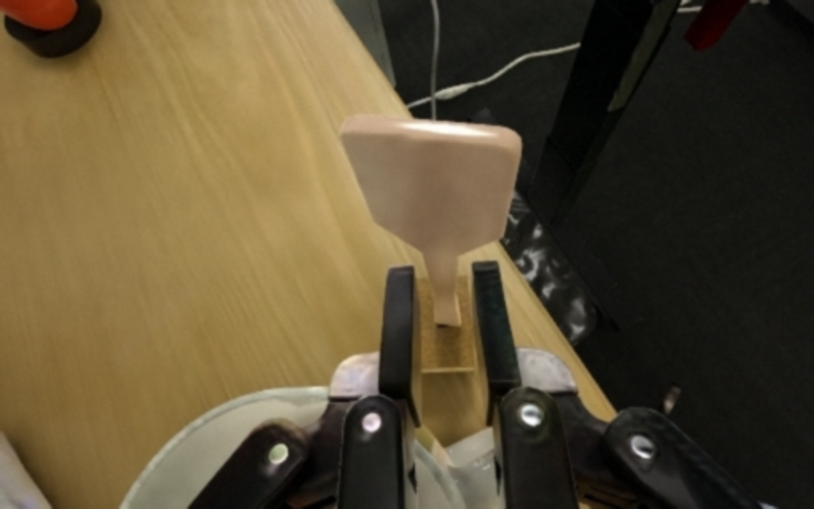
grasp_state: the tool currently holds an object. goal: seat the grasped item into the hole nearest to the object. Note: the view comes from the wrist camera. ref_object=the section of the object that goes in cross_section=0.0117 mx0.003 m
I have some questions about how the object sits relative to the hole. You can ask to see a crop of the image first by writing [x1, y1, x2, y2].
[370, 250, 530, 410]
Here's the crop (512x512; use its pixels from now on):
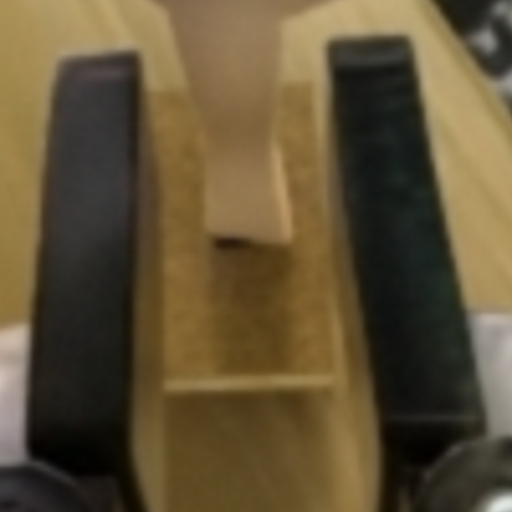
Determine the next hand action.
Roll the object 12 deg counterclockwise, as seen from its upper end. Then guide it straight in.
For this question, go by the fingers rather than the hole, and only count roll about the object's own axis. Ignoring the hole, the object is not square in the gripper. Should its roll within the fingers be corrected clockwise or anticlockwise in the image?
Anticlockwise
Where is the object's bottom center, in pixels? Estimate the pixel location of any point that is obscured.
(249, 230)
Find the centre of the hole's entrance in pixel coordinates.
(249, 232)
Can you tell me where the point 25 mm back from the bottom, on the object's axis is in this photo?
(246, 199)
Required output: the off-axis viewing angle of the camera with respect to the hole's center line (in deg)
9 deg
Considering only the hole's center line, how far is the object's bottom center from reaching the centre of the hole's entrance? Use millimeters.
Can't tell exactly when looking along the axis: about 0 to 16 mm. A side view would help.
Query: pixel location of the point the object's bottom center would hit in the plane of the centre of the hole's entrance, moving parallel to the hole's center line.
(250, 233)
